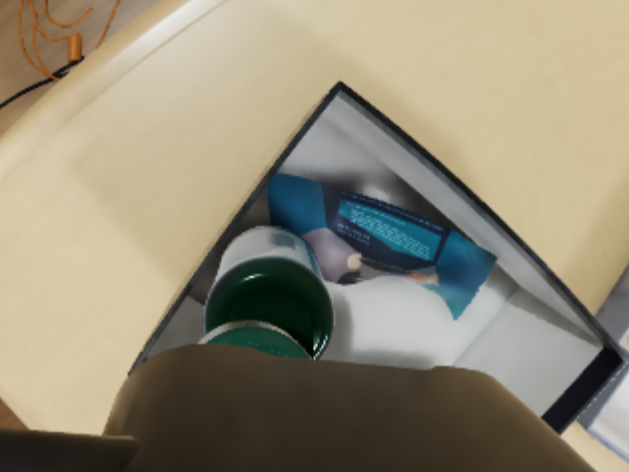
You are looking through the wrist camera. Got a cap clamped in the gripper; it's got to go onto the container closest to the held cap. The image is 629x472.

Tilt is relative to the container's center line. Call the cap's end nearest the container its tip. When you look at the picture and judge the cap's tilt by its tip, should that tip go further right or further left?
The tip should go further right.
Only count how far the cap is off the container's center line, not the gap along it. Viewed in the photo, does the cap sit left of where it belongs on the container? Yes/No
Yes
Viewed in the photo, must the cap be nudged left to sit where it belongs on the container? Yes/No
No
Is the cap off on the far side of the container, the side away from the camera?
Yes
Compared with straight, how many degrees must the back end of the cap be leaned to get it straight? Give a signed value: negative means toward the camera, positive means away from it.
+12°
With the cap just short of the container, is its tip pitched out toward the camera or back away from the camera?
Back away from the camera
